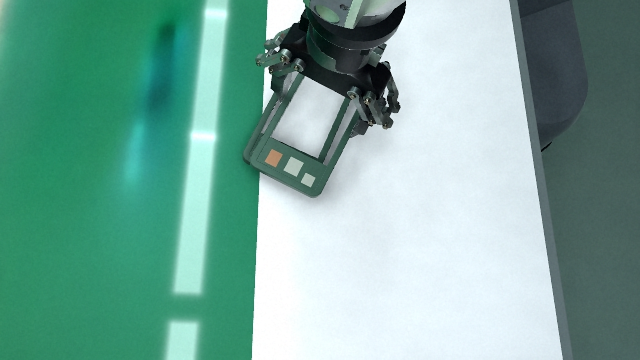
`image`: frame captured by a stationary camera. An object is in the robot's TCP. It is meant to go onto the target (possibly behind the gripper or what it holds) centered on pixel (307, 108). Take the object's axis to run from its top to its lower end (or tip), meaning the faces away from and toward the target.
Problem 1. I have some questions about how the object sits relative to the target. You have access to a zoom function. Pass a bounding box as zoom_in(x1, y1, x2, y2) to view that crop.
zoom_in(160, 0, 440, 280)
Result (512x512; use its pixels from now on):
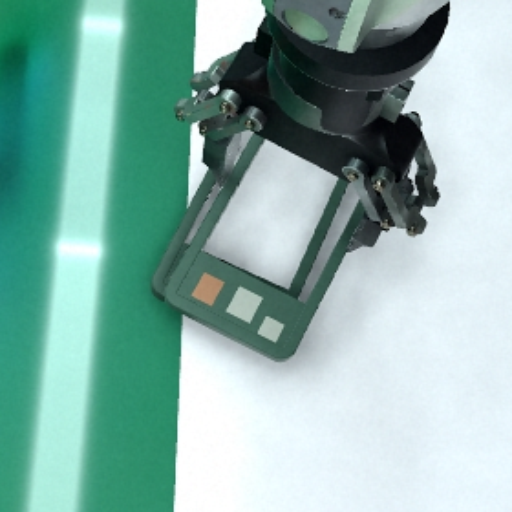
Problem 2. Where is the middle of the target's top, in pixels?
[269, 197]
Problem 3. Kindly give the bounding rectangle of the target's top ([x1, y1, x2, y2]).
[145, 64, 378, 347]
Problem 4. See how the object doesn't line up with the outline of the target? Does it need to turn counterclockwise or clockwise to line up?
counterclockwise
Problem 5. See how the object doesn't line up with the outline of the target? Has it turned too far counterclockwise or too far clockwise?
clockwise
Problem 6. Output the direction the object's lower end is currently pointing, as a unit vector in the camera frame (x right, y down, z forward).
[-0.13, 0.29, 0.95]
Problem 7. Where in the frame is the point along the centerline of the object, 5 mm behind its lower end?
[291, 206]
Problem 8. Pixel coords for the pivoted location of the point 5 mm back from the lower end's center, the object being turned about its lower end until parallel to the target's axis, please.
[292, 205]
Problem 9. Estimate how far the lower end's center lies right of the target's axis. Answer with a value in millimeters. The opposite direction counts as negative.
14
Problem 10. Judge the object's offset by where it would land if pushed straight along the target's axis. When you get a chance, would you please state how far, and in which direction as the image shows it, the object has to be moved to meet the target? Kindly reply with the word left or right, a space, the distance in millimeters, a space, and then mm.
left 14 mm
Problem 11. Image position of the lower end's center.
[290, 209]
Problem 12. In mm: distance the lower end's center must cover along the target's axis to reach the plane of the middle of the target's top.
12 mm
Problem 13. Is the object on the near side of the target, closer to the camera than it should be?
Yes
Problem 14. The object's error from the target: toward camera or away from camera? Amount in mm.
Toward camera, 9 mm.
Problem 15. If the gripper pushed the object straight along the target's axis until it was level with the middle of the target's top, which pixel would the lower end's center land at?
[286, 219]
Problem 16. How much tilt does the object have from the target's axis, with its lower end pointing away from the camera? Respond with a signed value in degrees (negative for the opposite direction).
7
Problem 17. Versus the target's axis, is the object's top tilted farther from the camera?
No
